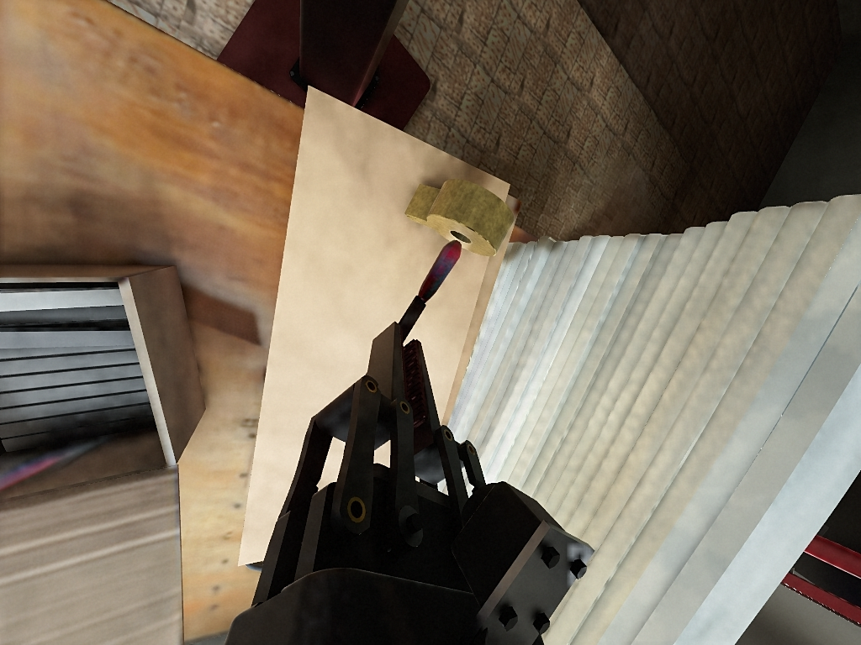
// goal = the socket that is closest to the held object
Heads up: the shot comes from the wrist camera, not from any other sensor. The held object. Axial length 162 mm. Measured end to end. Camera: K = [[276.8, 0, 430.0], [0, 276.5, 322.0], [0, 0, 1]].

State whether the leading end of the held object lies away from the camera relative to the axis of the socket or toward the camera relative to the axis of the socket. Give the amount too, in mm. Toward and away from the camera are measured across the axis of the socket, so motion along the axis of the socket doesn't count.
Unclear from this view: somewhere between 12 mm toward and 2 mm away. I'd look again from closer, or from another side.
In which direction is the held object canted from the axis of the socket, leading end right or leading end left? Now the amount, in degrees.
Right, 3 degrees
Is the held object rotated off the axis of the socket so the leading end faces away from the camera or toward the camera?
Away
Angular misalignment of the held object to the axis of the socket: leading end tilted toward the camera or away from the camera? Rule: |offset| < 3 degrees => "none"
Away
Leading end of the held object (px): (456, 244)
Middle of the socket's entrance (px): (460, 237)
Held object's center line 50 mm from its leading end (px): (428, 289)
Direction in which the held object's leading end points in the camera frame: [0.48, -0.81, 0.34]
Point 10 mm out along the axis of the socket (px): (455, 247)
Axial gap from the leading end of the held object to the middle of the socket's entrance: 7 mm
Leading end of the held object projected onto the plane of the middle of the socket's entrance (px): (460, 236)
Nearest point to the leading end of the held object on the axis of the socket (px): (456, 244)
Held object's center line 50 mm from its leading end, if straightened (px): (429, 296)
